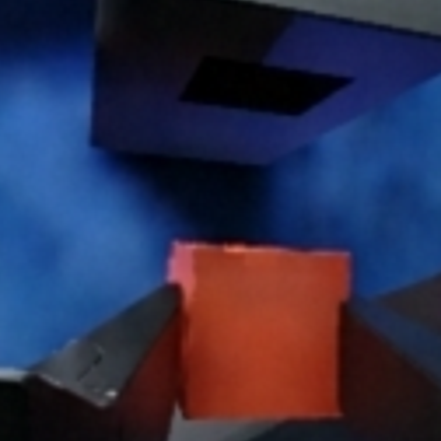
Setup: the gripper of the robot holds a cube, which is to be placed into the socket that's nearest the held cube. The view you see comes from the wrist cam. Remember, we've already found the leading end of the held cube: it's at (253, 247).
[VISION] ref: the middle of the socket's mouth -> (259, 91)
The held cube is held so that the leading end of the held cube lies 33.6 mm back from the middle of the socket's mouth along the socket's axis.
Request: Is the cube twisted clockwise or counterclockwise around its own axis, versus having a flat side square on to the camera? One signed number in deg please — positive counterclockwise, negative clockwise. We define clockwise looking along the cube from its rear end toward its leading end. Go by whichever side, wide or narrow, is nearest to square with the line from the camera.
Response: -17

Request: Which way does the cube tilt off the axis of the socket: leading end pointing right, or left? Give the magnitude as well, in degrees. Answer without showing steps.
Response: 1° right

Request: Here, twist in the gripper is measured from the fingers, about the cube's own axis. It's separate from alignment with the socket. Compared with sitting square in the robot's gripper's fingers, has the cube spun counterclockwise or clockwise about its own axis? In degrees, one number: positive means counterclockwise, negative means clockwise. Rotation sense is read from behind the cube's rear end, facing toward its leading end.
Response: -12

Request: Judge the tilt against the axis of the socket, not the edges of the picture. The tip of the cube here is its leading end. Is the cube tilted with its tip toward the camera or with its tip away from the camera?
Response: It's tilted 3° with its tip toward the camera.

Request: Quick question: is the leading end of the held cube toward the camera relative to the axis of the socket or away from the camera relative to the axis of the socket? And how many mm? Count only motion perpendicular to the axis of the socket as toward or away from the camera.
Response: Unclear from this view: probably between 1 mm toward and 8 mm away. A closer look or another angle would help.

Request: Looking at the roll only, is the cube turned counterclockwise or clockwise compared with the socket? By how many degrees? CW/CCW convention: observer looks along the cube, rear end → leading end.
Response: 1° counterclockwise
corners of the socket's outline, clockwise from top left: (204, 55), (356, 78), (298, 116), (177, 101)
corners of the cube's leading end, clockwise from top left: (171, 242), (296, 249), (351, 254), (194, 245)
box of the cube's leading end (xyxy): [171, 242, 351, 254]
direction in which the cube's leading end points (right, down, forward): [0.06, -1.00, 0.06]
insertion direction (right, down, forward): [0.05, -0.99, 0.11]
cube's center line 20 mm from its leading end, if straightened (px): (249, 346)
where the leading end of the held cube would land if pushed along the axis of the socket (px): (259, 91)
